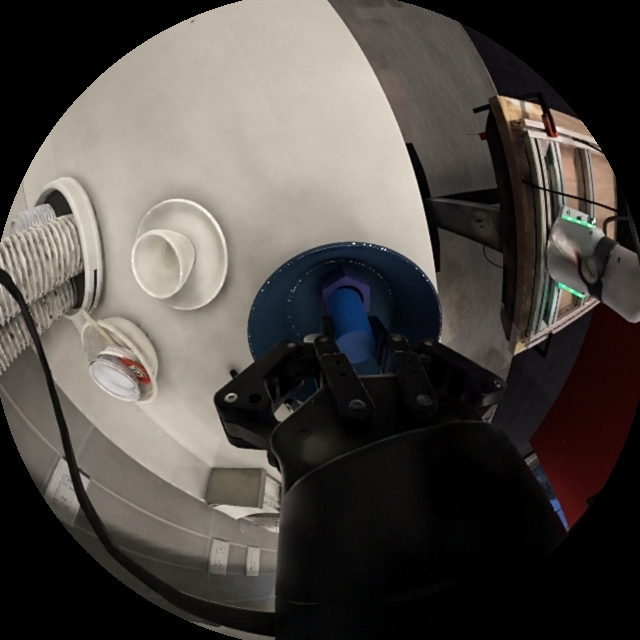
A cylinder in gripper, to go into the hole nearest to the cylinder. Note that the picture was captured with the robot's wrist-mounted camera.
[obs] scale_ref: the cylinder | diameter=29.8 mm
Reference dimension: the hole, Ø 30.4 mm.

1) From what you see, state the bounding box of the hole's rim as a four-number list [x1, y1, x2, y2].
[329, 285, 363, 316]
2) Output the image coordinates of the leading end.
(344, 303)
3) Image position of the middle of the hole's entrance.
(346, 301)
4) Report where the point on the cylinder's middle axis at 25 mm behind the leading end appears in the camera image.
(347, 319)
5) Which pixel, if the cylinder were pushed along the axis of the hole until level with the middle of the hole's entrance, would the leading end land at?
(343, 301)
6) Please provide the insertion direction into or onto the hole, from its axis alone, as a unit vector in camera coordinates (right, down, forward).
[-0.02, -0.50, 0.86]
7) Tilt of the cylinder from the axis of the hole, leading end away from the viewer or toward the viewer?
Toward
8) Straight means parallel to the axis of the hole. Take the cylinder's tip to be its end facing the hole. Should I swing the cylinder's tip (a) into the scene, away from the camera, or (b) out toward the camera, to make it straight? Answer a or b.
a
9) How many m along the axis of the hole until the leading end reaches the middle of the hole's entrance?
0.002 m
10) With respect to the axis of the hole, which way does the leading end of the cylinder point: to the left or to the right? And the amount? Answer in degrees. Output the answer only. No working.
1° right
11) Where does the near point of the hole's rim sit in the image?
(342, 286)
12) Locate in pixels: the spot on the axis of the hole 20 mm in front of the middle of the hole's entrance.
(349, 311)
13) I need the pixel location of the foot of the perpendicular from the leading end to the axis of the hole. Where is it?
(347, 302)
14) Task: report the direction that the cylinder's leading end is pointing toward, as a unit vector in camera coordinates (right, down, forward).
[-0.03, -0.57, 0.82]
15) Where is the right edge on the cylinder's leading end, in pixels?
(360, 298)
